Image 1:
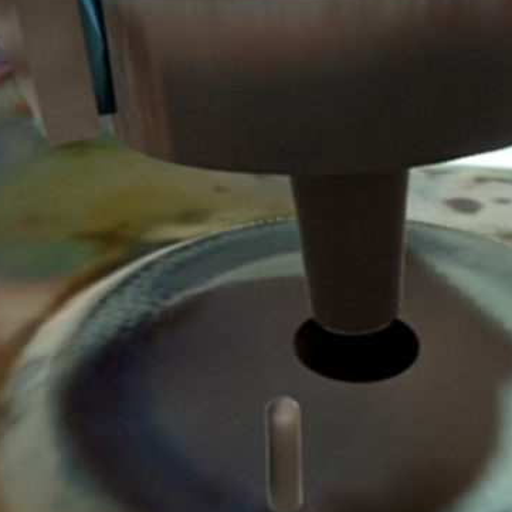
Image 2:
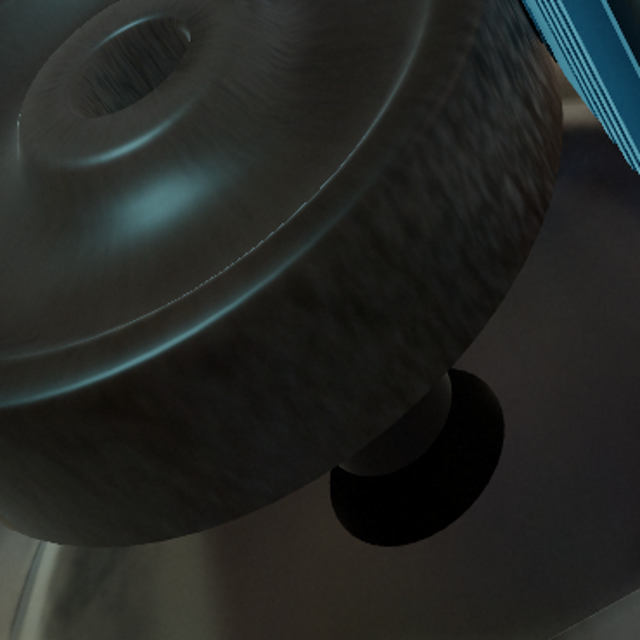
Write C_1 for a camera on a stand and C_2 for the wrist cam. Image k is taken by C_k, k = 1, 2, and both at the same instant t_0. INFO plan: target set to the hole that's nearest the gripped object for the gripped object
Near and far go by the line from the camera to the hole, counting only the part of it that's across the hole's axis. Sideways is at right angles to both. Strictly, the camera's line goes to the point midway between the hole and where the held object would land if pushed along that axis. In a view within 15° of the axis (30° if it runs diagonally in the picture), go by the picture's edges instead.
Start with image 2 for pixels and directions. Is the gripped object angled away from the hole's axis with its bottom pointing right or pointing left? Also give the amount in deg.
Left, 1°
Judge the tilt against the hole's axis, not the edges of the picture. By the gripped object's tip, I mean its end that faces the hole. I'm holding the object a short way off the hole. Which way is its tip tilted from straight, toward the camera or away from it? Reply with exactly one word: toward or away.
away
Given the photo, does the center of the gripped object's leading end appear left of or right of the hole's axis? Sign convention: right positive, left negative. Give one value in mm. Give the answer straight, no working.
0
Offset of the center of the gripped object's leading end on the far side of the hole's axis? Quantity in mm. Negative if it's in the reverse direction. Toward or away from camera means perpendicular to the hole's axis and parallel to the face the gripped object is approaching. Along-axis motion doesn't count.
0
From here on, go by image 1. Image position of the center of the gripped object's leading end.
(355, 312)
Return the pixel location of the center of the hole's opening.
(356, 343)
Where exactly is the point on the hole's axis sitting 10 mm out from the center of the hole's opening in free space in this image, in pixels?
(358, 292)
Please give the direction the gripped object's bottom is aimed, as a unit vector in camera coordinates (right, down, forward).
[0.06, 0.86, 0.51]
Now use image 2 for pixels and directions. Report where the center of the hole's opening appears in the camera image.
(415, 452)
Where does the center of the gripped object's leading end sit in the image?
(391, 415)
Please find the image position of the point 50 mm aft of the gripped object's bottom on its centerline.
(147, 95)
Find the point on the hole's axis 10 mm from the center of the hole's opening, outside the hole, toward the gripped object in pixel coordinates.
(371, 398)
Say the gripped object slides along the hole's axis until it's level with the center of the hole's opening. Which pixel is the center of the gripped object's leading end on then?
(418, 449)
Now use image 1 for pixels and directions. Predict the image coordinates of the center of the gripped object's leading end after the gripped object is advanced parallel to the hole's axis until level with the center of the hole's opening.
(354, 344)
